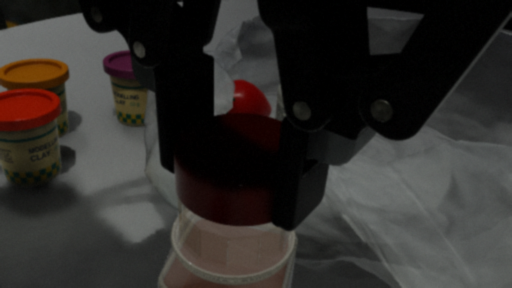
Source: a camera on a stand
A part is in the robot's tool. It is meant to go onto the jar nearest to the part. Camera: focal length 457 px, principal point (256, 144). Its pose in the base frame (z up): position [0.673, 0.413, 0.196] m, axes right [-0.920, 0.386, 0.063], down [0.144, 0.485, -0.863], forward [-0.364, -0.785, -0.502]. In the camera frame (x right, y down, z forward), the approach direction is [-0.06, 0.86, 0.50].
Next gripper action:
Swing the part's tail end 2.9° farther from the camera, pivoting on its lower end. Move the part 1.5 mm left and 7.6 mm closer to the camera. Then slide it straight on.
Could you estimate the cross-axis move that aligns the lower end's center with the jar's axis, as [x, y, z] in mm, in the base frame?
[4.3, 6.4, 0.0]
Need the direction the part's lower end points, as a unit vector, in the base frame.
[-0.03, -0.04, -1.00]
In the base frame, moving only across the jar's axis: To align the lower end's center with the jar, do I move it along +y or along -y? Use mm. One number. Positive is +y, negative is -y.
6.4
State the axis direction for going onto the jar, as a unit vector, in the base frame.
[0.00, 0.00, -1.00]
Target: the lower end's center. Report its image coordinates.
(241, 180)
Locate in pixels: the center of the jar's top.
(235, 201)
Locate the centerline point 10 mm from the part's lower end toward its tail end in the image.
(242, 156)
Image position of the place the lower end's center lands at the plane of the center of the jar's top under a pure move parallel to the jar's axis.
(240, 187)
